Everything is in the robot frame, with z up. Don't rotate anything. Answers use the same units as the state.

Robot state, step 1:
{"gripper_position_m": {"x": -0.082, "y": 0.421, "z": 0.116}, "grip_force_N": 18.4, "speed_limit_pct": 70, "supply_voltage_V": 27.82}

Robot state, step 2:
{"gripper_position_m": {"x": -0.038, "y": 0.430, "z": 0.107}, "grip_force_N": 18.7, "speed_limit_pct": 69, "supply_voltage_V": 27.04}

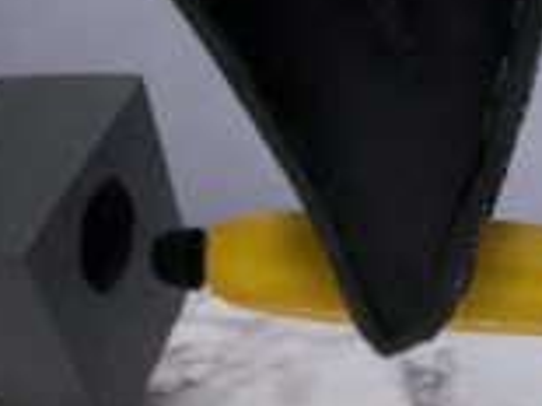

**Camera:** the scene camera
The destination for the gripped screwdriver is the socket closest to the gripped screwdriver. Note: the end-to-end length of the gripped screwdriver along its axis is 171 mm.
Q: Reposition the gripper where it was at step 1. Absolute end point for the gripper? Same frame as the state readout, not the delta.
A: {"x": -0.082, "y": 0.421, "z": 0.116}
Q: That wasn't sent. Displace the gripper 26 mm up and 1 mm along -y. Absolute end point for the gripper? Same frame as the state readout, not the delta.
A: {"x": -0.038, "y": 0.429, "z": 0.133}
